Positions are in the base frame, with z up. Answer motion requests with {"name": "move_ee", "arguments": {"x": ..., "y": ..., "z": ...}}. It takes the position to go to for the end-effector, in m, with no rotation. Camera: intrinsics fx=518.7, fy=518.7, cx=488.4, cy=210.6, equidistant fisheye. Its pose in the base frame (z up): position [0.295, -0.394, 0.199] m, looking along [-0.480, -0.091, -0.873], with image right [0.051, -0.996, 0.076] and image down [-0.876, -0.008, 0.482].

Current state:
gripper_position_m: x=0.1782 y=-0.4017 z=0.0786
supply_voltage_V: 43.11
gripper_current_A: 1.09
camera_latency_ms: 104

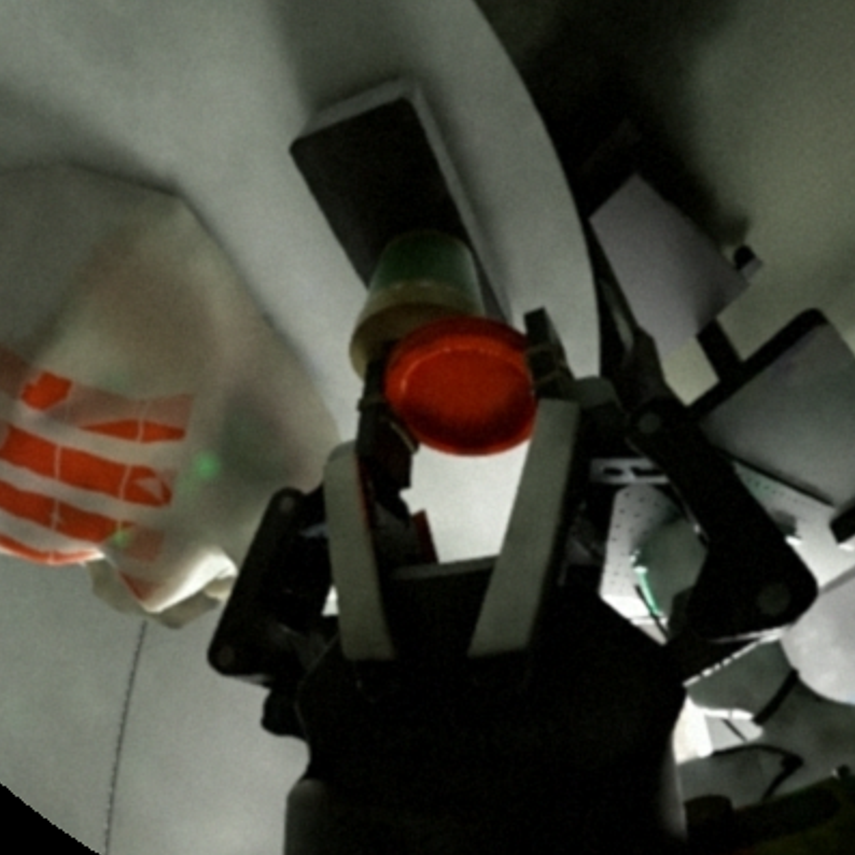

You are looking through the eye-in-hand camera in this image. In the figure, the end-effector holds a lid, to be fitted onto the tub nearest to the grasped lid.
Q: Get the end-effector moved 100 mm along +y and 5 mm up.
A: {"name": "move_ee", "arguments": {"x": 0.1782, "y": -0.3017, "z": 0.0836}}
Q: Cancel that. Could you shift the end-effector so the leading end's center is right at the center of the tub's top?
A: {"name": "move_ee", "arguments": {"x": 0.1805, "y": -0.3873, "z": 0.0688}}
